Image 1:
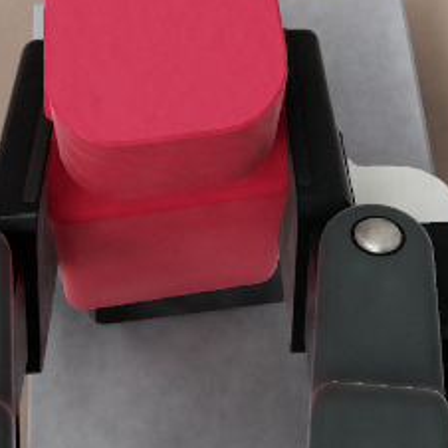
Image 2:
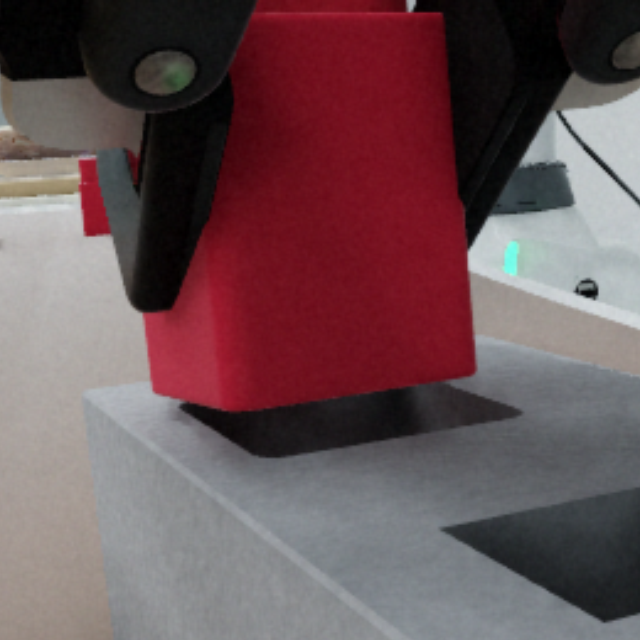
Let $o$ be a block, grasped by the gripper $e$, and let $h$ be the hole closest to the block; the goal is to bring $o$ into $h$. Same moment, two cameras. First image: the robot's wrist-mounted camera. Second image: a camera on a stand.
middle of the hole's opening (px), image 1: (192, 195)
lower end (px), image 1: (165, 189)
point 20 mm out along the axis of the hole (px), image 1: (194, 162)
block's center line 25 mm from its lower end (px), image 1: (165, 126)
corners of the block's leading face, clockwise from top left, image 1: (60, 104), (251, 81), (280, 280), (65, 314)
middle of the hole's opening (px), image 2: (342, 408)
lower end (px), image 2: (308, 384)
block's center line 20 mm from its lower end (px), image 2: (290, 211)
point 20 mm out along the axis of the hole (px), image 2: (332, 238)
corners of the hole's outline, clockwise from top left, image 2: (171, 403), (403, 369), (534, 414), (262, 461)
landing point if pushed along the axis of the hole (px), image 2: (310, 412)
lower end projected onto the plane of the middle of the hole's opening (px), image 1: (165, 194)
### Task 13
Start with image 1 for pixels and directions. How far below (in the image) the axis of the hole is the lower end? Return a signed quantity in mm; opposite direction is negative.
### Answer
0.0
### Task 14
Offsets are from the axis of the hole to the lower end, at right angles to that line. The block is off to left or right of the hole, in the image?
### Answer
Left
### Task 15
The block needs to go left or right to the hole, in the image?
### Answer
Right
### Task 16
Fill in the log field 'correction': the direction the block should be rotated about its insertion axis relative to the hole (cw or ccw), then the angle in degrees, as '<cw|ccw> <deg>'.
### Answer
cw 2
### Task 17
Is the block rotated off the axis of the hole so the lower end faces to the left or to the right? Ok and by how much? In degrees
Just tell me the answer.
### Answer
0°
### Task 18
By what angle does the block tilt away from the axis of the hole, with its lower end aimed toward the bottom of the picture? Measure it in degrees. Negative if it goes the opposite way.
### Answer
6
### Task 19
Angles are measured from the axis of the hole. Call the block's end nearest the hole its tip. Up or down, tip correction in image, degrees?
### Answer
Up 6°
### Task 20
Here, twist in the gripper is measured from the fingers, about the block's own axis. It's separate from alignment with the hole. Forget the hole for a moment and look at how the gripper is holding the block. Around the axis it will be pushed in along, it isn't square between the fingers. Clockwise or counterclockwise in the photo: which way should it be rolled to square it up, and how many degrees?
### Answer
clockwise, 6 degrees
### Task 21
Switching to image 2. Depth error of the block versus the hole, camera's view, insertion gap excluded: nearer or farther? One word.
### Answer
nearer
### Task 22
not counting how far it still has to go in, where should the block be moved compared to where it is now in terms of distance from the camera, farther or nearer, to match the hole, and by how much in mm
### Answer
farther, 1.0 mm
